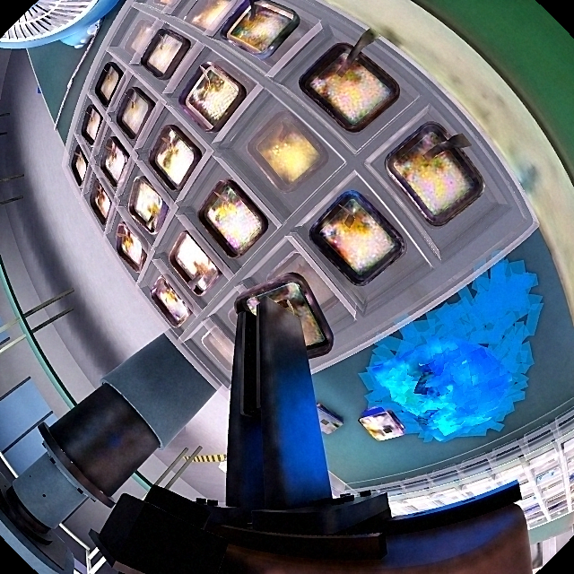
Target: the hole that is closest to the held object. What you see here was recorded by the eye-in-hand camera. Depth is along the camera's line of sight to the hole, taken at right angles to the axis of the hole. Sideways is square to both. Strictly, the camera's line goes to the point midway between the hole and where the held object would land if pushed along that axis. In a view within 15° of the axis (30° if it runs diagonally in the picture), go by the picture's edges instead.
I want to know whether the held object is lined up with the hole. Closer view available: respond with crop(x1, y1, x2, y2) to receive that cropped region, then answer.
crop(190, 80, 480, 370)
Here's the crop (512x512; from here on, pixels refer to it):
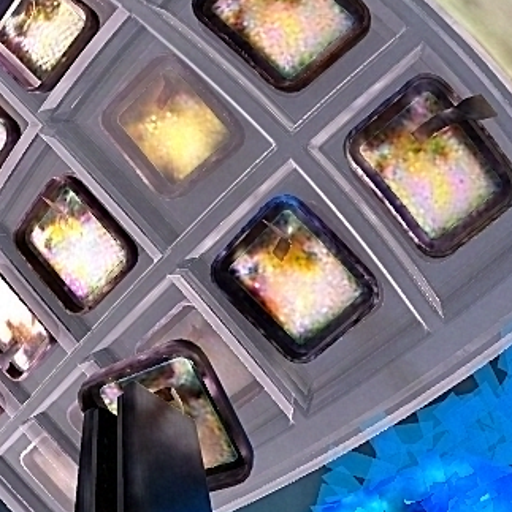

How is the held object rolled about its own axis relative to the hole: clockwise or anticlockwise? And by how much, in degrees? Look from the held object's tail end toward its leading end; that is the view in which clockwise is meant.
clockwise, 18°

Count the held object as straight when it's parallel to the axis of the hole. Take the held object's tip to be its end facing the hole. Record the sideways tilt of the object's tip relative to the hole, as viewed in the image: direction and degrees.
Left, 8°

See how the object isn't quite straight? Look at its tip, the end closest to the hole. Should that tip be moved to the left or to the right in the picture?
Right

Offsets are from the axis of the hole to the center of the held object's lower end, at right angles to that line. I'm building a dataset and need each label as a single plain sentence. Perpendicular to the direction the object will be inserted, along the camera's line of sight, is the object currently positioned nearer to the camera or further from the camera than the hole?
It is positioned nearer to the camera.

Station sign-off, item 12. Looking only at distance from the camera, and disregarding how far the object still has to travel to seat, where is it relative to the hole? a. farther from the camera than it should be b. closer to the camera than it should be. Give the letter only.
b
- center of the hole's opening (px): x=182, y=388
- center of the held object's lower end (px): x=171, y=419
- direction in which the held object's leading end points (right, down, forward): [0.24, -0.42, 0.87]
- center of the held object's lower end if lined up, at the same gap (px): x=148, y=427
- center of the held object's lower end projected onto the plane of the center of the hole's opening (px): x=202, y=380
